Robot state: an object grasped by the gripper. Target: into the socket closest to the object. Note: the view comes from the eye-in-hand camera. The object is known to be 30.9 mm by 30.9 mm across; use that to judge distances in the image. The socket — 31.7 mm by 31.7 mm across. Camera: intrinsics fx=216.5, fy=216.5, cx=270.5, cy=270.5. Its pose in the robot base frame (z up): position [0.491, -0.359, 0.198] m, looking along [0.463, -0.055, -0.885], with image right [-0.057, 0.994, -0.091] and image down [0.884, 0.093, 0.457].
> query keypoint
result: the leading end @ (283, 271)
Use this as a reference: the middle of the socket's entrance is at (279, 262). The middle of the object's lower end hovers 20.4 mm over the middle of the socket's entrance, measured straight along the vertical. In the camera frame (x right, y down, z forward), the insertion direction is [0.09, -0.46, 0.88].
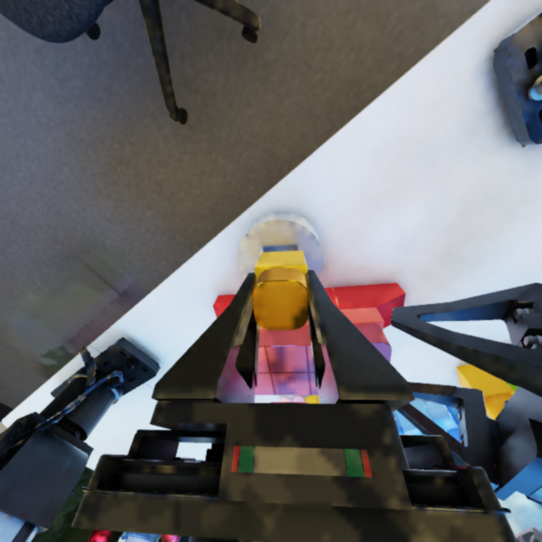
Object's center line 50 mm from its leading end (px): (281, 299)
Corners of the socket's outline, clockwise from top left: (258, 246), (297, 243), (299, 277), (263, 279)
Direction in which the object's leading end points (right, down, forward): [0.08, -0.31, 0.95]
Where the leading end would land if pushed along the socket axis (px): (284, 260)
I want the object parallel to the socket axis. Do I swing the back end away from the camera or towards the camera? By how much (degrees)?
Away, 9.2°
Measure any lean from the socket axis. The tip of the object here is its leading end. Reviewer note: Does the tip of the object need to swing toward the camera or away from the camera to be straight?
The tip needs to swing 9.2° toward the camera.
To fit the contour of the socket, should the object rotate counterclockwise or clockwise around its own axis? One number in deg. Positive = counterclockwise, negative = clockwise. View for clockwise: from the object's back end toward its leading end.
2.3
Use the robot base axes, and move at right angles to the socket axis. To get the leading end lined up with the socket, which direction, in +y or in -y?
-y
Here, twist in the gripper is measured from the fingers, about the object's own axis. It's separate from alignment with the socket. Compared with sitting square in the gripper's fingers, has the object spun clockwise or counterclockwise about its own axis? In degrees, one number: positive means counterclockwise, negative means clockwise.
-1.0
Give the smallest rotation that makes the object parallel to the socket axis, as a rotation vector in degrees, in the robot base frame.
[0, 9, 0]
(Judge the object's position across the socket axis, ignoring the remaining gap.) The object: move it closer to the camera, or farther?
Farther
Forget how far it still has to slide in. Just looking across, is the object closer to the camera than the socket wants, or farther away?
closer
